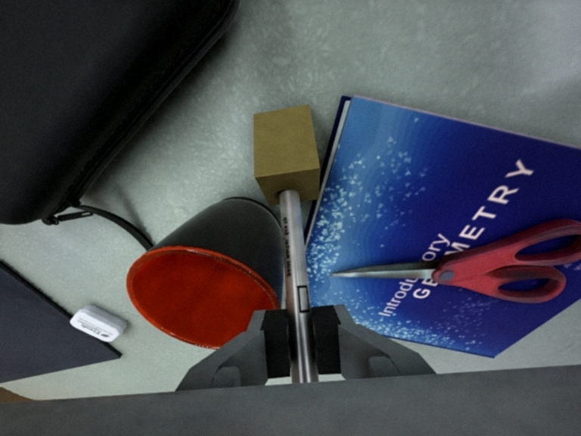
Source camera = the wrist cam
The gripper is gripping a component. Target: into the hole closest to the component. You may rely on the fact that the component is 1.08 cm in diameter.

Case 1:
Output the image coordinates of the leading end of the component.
(289, 193)
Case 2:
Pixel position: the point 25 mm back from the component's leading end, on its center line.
(292, 236)
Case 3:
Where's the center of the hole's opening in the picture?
(285, 195)
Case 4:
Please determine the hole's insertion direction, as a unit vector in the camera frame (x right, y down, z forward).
[-0.08, -0.92, 0.39]
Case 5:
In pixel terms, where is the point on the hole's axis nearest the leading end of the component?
(285, 198)
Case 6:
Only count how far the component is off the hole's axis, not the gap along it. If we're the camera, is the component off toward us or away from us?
toward us
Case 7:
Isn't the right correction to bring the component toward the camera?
No
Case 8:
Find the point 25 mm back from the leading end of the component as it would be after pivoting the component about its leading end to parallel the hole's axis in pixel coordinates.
(292, 236)
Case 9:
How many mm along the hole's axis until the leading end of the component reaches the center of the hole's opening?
2.5 mm
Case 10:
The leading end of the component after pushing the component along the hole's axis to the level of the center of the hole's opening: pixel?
(288, 189)
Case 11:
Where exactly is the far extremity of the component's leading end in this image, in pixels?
(289, 198)
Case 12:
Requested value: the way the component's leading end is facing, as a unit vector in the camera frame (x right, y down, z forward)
[-0.08, -0.92, 0.39]
